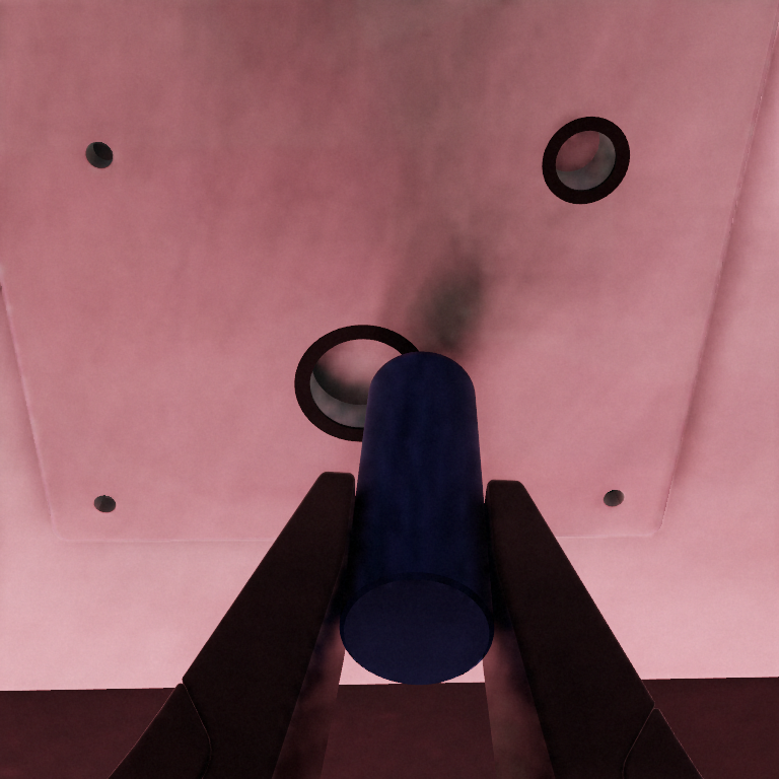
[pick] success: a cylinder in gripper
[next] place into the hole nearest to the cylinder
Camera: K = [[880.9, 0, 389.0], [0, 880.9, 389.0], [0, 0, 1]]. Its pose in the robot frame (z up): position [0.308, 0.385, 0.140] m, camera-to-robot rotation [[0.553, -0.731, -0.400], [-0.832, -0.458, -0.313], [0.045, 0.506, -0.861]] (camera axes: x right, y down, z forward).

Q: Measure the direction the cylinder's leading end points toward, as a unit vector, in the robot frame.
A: [0.05, -0.08, -1.00]
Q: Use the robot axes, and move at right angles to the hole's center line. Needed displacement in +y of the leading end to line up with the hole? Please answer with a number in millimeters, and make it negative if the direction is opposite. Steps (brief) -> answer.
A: Move right ≈ -9.2 mm, along [0.62, -0.79, 0.00]
Move away from the camera ≈ 2.5 mm, along [-0.79, -0.62, 0.00]
y: -9.2 × -0.79 + 2.5 × -0.62 = 5.7 mm
Answer: +5.7
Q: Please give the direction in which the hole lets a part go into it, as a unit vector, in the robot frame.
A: [0.00, 0.00, -1.00]
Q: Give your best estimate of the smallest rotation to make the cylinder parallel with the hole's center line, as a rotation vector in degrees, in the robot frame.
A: [4, 3, 0]
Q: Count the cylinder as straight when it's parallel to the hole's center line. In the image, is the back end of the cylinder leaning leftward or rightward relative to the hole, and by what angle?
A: Leftward, 5°
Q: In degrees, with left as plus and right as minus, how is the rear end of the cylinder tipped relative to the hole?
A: +5°
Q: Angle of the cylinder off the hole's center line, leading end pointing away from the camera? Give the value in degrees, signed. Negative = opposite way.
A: +1
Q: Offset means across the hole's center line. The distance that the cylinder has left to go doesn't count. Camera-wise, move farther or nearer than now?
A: Farther
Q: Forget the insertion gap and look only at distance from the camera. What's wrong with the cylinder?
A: Too close to the camera.
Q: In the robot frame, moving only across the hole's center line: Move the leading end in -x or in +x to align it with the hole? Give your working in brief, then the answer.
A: Move right ≈ -9.2 mm, along [0.62, -0.79, 0.00]
Move away from the camera ≈ 2.5 mm, along [-0.79, -0.62, 0.00]
x: -9.2 × 0.62 + 2.5 × -0.79 = -7.7 mm
Answer: -x
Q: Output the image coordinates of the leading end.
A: [421, 397]
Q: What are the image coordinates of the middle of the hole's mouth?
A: [362, 385]
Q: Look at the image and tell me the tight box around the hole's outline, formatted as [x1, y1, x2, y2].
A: [310, 339, 414, 429]
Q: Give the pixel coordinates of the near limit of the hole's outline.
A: [357, 338]
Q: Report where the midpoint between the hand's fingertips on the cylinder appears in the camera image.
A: [409, 502]
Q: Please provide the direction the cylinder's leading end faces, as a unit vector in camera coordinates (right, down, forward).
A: [0.04, -0.50, 0.86]
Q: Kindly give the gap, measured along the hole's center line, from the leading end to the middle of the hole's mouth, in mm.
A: 9.5 mm
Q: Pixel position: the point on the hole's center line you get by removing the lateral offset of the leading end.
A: [363, 416]
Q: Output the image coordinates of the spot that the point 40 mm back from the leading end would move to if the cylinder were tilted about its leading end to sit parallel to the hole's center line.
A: [448, 576]
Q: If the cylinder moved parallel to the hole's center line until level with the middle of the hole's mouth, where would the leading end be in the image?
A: [417, 367]
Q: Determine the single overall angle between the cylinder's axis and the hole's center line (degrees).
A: 5°
